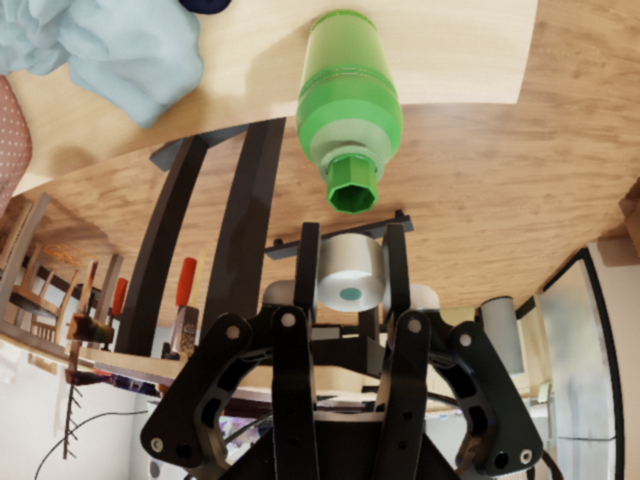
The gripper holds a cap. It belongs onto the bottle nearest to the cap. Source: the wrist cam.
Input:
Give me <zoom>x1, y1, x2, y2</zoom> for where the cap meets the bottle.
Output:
<zoom>270, 160, 440, 330</zoom>
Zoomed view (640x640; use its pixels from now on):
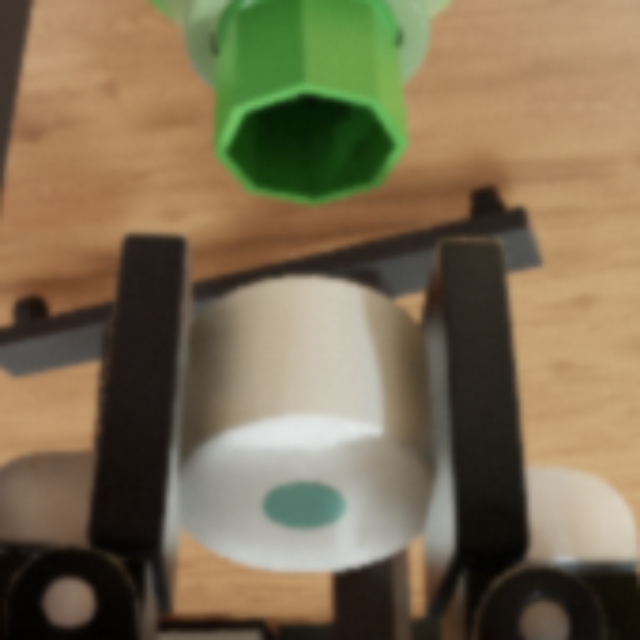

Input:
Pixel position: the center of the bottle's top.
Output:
(311, 148)

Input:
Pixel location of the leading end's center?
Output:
(305, 361)

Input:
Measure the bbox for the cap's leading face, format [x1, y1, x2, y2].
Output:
[180, 272, 429, 437]

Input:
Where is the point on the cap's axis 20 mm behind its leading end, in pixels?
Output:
(304, 501)

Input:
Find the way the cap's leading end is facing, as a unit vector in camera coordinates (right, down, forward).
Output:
[0.07, -0.72, 0.69]

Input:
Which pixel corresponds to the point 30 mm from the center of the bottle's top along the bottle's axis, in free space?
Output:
(316, 357)

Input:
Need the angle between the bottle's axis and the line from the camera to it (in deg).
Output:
51.5°

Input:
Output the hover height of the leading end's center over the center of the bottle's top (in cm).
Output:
2.70 cm

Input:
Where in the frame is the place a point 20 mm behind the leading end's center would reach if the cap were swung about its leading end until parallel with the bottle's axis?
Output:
(306, 520)

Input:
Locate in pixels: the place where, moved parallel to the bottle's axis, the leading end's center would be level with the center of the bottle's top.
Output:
(301, 180)

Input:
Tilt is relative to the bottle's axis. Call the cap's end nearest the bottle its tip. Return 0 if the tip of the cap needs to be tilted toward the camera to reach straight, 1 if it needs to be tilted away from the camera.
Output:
0

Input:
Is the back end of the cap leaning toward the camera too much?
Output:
Yes

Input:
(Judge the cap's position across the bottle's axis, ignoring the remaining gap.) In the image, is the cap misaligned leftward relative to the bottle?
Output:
Yes

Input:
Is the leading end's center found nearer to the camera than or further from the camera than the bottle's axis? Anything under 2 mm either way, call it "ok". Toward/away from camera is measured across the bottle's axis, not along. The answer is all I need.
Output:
further

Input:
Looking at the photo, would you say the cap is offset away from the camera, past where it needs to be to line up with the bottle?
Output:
Yes
